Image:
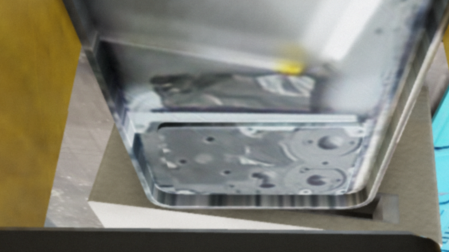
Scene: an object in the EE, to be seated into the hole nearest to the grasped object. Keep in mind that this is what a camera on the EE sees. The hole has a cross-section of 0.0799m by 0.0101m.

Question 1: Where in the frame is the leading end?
(258,200)
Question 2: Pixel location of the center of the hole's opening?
(270,194)
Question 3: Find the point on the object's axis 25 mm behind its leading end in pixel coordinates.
(259,165)
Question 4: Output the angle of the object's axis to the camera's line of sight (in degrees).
26.1
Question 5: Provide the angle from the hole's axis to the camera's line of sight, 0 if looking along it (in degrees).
26.0
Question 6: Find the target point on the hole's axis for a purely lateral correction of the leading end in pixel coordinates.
(270,192)
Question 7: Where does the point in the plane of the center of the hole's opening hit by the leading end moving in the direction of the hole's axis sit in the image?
(258,201)
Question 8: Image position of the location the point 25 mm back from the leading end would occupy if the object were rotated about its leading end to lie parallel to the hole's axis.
(259,166)
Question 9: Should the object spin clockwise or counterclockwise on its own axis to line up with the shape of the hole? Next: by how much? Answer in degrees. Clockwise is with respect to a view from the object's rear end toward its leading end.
7.0° clockwise
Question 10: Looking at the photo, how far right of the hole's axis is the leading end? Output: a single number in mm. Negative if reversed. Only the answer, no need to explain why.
-4.0
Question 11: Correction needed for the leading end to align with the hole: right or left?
right
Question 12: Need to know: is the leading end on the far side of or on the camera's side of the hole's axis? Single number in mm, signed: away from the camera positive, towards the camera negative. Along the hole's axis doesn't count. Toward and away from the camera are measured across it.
-3.1
